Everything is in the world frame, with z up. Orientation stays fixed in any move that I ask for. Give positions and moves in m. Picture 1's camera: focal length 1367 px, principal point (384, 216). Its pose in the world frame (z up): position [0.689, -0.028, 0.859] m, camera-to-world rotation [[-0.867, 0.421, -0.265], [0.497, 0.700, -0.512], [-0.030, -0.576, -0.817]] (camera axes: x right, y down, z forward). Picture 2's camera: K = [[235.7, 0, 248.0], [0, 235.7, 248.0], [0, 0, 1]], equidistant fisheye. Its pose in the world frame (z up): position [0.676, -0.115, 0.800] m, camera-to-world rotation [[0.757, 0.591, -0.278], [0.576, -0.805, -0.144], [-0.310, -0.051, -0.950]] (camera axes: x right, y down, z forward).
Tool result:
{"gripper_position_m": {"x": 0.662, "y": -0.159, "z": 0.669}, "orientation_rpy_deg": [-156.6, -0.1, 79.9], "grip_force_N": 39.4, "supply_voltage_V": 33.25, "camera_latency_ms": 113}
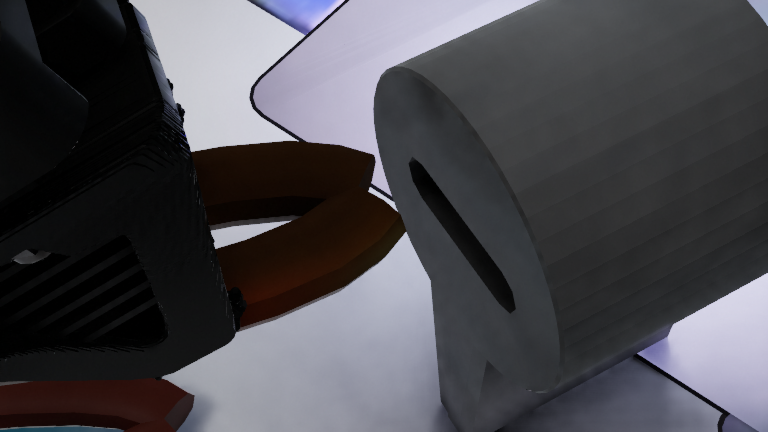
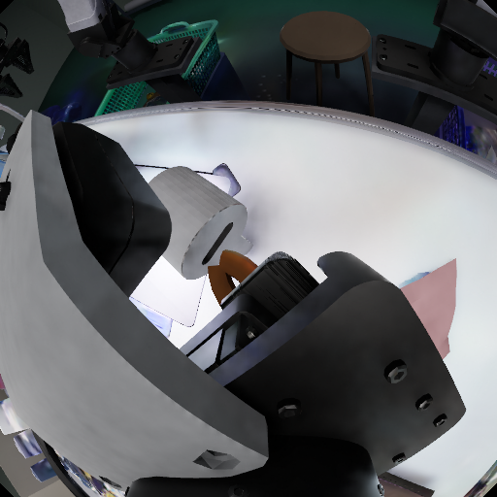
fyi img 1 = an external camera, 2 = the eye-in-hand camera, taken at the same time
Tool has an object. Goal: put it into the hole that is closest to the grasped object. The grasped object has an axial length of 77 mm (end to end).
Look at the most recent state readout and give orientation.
[-156.6, -0.1, 79.9]
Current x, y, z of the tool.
{"x": 0.662, "y": -0.159, "z": 0.669}
